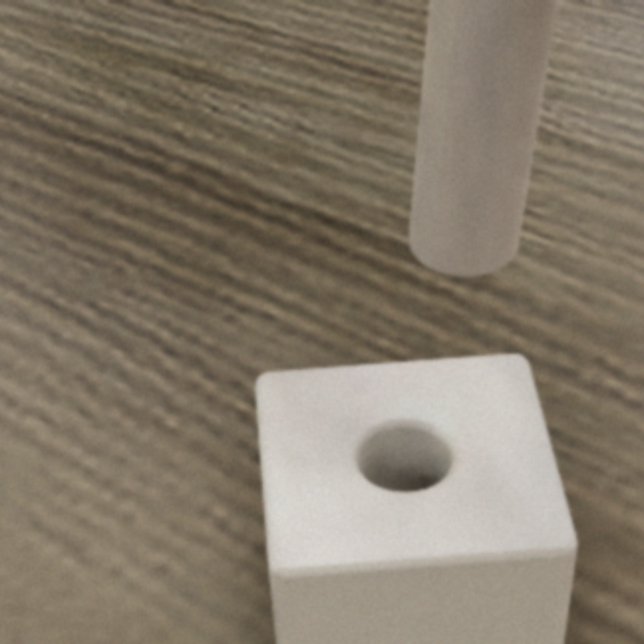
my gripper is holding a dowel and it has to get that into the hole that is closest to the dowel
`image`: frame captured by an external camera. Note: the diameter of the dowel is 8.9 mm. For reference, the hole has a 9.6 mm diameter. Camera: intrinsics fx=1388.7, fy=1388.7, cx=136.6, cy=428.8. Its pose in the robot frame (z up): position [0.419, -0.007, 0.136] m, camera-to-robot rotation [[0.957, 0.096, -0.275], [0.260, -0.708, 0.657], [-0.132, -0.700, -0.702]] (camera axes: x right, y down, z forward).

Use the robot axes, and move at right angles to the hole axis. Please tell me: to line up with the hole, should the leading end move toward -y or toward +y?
+y
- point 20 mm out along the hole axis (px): (405, 305)
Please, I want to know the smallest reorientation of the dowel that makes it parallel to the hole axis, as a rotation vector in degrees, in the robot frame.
[-1, -4, 0]
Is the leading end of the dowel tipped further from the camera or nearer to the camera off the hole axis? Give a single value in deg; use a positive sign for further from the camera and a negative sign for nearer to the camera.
+1.7
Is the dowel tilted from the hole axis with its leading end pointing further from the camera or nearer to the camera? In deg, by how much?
further, 1.7°
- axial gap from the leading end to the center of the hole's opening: 33 mm
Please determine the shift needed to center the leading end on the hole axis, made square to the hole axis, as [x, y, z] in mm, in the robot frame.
[-5.6, 7.0, 0.0]
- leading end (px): (462, 244)
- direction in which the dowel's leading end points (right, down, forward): [0.07, 0.68, 0.73]
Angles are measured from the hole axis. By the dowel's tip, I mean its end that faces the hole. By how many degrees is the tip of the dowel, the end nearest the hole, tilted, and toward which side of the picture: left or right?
3.6° to the left
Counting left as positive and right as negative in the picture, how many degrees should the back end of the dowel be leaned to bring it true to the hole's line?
3.6°
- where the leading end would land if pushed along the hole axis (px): (451, 507)
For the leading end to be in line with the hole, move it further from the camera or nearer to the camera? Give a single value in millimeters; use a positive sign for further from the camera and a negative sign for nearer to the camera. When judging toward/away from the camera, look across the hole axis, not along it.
+8
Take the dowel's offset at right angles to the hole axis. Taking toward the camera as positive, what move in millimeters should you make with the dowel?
-8 mm
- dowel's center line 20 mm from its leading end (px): (489, 31)
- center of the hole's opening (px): (404, 451)
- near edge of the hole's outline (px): (402, 488)
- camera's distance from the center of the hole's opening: 14.8 cm
